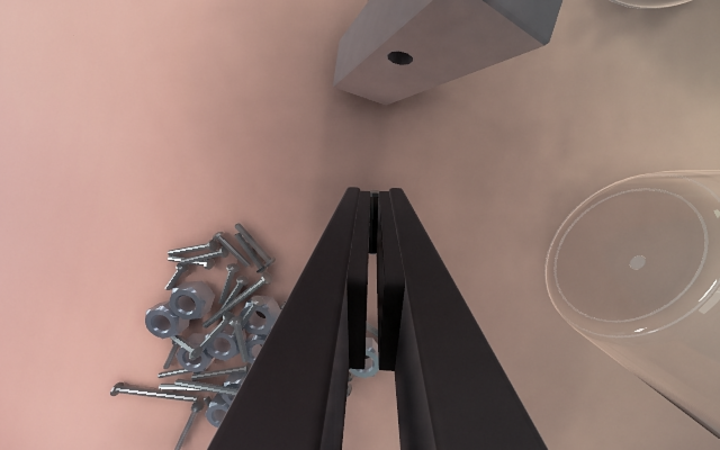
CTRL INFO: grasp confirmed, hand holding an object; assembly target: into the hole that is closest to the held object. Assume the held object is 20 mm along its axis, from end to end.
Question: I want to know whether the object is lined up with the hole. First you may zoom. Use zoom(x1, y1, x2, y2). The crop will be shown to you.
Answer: zoom(200, 0, 550, 350)
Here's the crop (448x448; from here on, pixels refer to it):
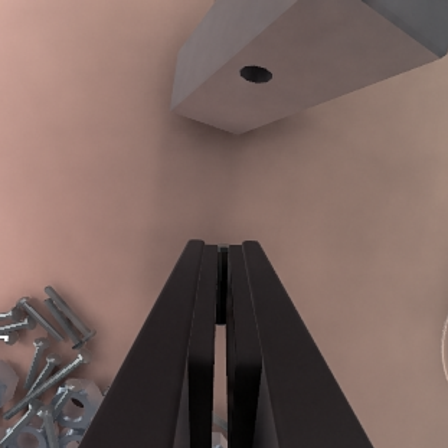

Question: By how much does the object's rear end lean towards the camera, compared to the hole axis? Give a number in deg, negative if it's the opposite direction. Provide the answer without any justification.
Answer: +10

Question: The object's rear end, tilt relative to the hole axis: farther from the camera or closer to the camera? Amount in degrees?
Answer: 10° closer

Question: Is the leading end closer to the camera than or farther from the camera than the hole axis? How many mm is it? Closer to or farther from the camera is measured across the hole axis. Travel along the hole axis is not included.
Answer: 4.1 mm farther

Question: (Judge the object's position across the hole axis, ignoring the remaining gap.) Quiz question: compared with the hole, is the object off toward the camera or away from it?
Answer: Away from it
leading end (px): x=223, y=242
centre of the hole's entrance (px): x=255, y=74
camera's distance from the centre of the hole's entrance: 7.6 cm
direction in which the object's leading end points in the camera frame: [0.03, -1.00, -0.04]
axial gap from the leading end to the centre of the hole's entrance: 35.0 mm
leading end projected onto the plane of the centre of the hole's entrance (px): x=254, y=84
